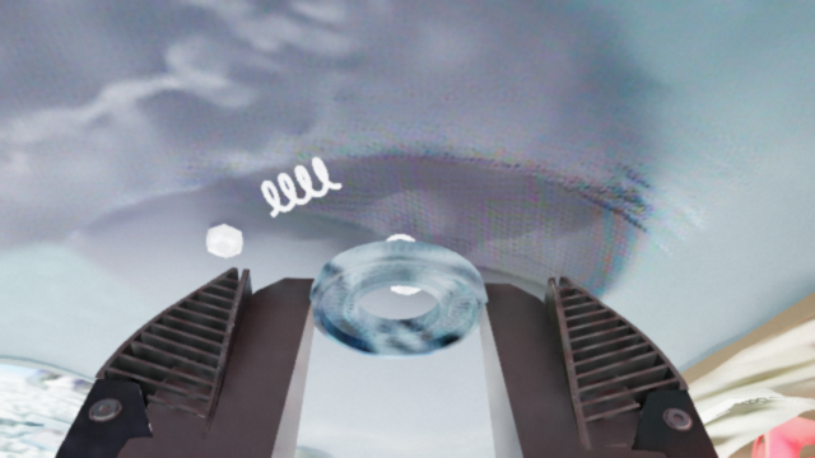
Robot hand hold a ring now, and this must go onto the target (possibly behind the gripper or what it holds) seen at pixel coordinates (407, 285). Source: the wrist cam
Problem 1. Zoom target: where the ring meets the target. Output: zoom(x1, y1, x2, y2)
zoom(250, 140, 530, 420)
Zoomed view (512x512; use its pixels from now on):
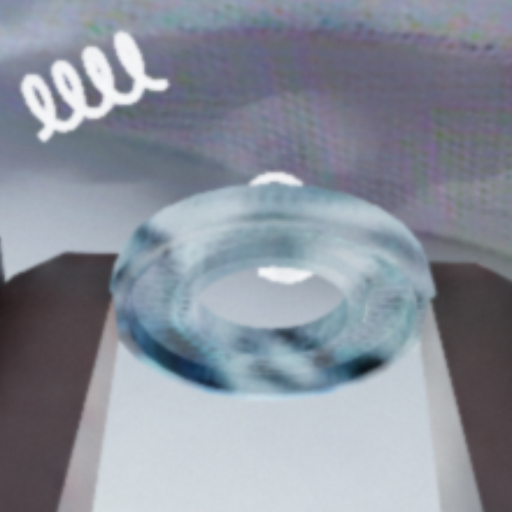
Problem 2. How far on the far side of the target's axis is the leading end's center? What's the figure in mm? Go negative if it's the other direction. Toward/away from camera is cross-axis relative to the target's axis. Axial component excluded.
-1.7
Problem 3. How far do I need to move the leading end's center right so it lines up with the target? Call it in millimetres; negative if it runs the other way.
2.7
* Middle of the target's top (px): (289, 266)
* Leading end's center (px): (271, 285)
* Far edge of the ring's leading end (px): (275, 369)
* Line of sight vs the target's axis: 53 degrees
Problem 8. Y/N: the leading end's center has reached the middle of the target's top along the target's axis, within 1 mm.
No
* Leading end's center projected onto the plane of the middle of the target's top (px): (271, 260)
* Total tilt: 1 degree
